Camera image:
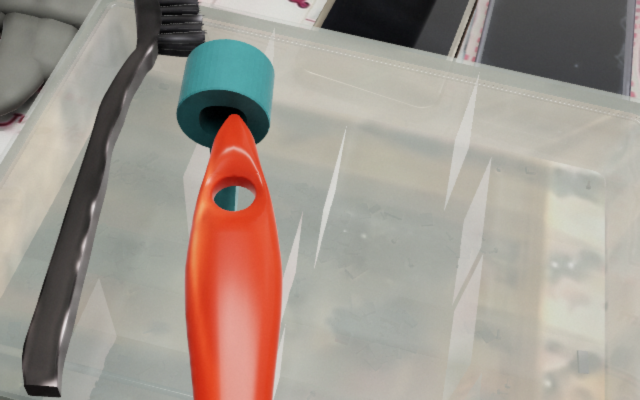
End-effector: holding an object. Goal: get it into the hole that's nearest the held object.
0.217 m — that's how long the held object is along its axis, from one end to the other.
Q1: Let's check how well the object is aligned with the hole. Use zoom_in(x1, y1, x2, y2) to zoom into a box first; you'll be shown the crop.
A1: zoom_in(160, 80, 350, 270)
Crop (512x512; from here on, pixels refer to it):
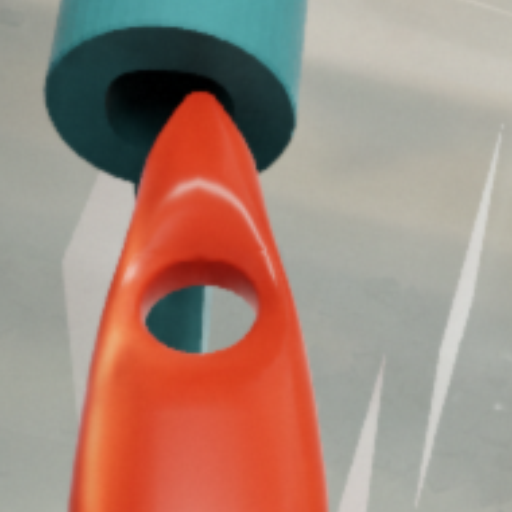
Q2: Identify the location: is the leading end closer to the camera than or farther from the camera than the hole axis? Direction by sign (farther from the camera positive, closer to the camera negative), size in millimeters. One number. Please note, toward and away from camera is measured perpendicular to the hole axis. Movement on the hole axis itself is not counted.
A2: -2.8
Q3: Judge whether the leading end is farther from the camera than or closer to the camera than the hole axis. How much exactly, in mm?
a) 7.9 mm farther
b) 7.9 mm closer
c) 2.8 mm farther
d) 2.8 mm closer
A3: d
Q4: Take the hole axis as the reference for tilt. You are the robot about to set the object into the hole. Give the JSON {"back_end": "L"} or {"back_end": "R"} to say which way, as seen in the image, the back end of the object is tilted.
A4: {"back_end": "R"}
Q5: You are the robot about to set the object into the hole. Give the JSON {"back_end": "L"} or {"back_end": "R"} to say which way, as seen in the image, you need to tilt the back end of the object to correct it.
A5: {"back_end": "L"}
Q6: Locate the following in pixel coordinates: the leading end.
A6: (201, 103)
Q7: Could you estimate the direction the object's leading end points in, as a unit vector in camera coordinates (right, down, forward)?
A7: [-0.06, -0.81, 0.58]
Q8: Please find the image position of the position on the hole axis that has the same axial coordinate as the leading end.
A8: (169, 116)
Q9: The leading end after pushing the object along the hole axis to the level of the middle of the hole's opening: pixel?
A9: (201, 99)
